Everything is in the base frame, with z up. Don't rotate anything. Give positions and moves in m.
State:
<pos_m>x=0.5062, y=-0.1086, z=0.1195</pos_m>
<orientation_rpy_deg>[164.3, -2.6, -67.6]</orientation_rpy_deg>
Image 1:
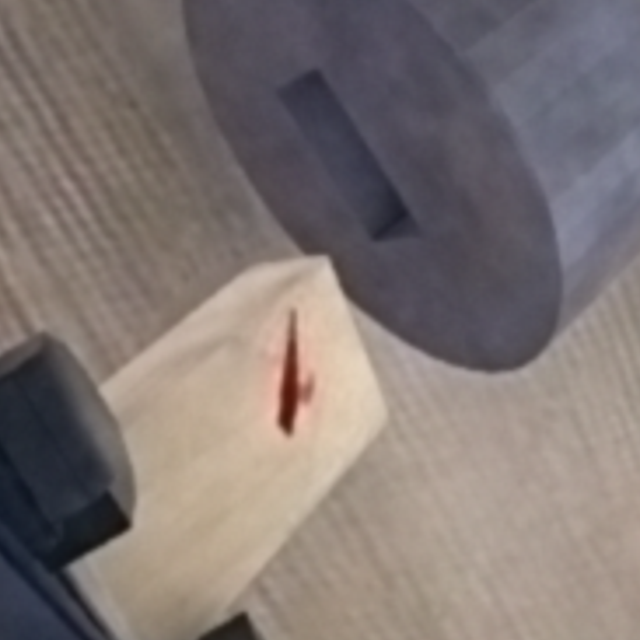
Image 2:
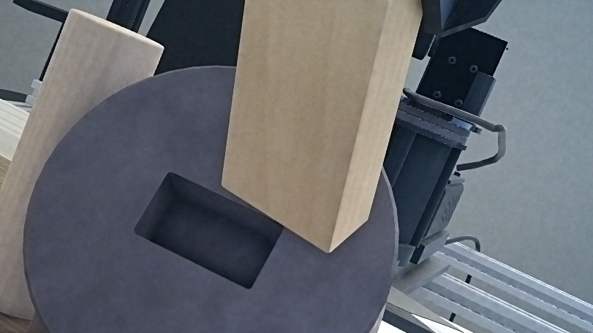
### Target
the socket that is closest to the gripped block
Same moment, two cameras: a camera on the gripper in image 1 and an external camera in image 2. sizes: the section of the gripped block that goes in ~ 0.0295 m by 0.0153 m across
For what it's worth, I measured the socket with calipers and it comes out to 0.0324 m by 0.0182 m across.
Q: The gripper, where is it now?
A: x=0.5062, y=-0.1086, z=0.1195

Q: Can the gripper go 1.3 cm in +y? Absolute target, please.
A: x=0.5062, y=-0.0956, z=0.1195
